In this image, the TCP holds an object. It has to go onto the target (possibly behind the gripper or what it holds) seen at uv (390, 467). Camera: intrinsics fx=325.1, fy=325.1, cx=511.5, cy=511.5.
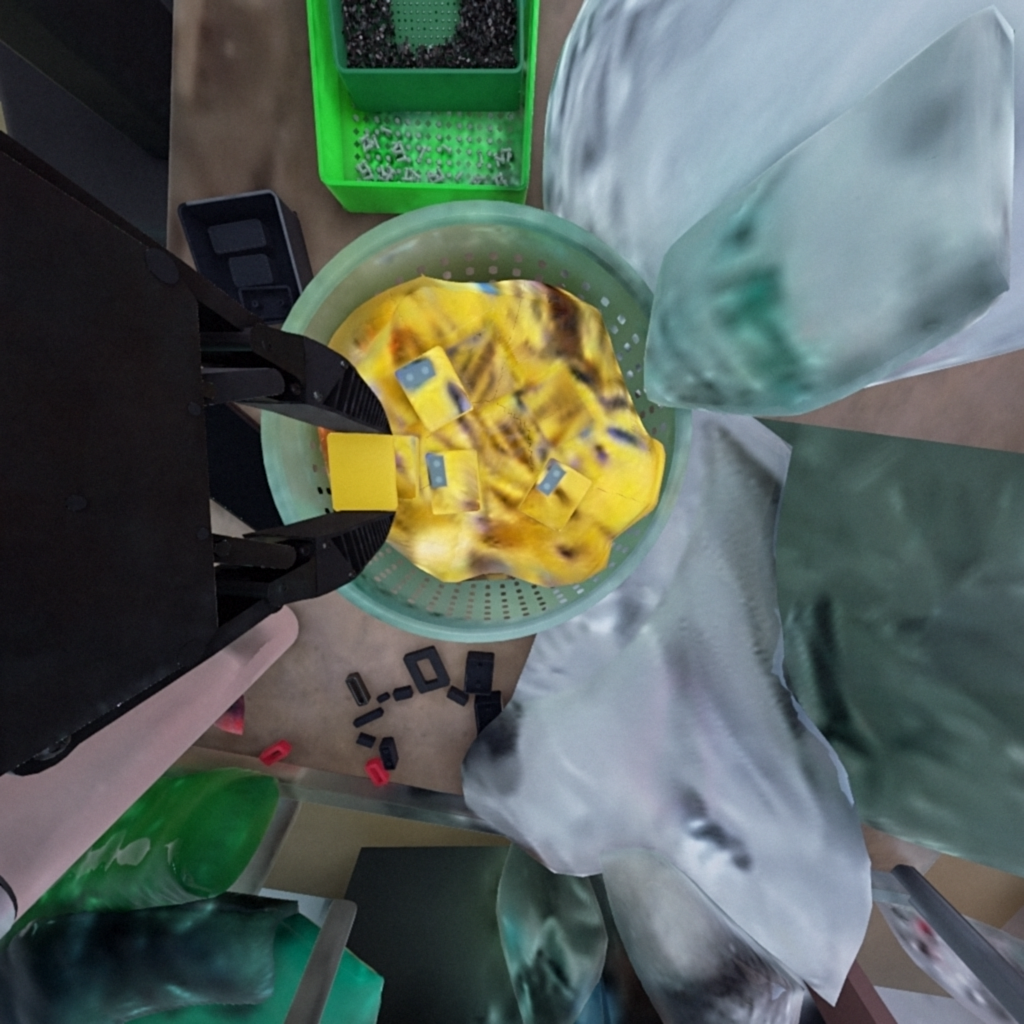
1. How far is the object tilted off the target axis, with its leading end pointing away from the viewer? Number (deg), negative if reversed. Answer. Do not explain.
9
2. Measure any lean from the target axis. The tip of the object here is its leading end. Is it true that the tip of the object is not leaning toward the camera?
Yes
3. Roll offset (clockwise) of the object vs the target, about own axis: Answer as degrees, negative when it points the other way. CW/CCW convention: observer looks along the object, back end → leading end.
-4
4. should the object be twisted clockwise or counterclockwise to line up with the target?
clockwise
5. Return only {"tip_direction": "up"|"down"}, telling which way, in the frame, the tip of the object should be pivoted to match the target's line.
{"tip_direction": "up"}
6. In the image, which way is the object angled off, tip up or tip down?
Tip down
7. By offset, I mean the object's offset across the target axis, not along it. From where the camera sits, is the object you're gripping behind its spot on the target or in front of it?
Behind
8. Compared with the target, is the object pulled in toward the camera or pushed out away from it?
Pushed out
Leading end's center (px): (365, 472)
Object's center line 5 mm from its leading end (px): (362, 472)
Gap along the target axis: 28 mm
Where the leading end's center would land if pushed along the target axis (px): (384, 466)
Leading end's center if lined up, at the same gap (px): (372, 473)
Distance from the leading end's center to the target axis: 4 mm
